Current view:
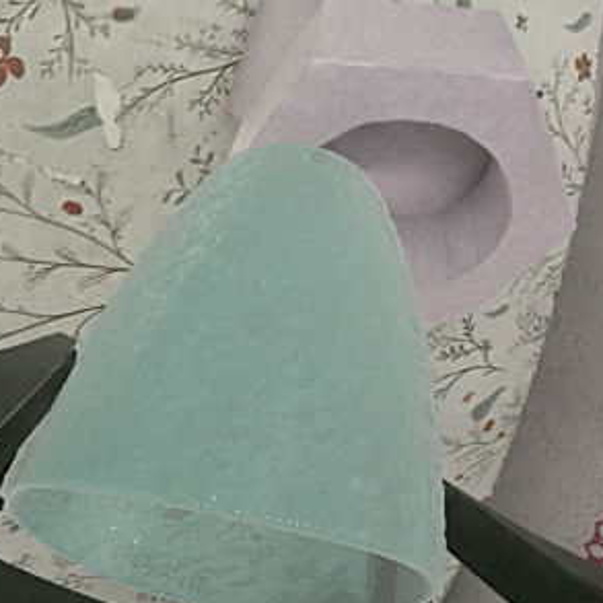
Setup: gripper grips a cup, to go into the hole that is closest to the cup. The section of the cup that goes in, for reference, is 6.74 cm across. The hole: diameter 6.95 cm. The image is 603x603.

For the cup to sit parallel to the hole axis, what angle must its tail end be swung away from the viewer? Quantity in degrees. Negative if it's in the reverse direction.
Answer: 1
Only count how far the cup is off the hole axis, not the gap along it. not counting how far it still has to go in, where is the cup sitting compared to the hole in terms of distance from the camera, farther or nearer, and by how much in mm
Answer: nearer, 8.0 mm
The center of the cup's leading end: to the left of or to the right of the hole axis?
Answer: left
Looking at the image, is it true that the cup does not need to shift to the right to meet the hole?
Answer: No
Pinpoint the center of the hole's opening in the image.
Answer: [399, 216]
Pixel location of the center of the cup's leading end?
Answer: [292, 217]
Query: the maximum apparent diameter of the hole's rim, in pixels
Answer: 226 px
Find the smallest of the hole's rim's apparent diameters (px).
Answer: 171 px
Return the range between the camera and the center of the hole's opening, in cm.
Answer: 18.0 cm
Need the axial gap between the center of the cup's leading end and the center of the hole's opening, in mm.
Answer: 13.8 mm
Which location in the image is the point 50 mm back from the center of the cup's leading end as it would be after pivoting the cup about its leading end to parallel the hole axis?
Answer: [258, 366]
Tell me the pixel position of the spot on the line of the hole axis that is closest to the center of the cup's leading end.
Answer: [399, 248]
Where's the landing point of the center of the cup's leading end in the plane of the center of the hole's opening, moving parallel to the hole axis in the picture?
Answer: [299, 186]
